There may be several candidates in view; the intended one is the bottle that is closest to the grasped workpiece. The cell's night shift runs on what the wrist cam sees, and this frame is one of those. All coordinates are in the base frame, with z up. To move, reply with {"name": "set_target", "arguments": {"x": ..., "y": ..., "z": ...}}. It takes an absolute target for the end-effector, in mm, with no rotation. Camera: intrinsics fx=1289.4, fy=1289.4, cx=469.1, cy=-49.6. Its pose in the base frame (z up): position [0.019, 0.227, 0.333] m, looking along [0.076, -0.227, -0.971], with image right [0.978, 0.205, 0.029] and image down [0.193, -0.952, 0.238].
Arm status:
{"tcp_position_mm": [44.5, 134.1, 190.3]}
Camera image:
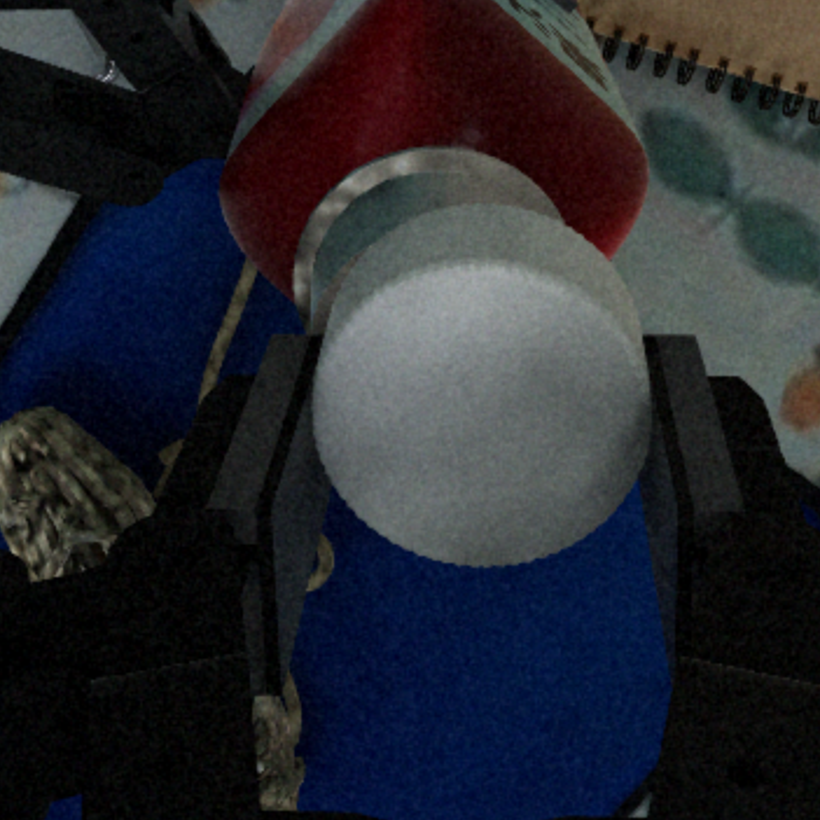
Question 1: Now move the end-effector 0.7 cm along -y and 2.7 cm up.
{"name": "set_target", "arguments": {"x": 44.5, "y": 127.1, "z": 217.3}}
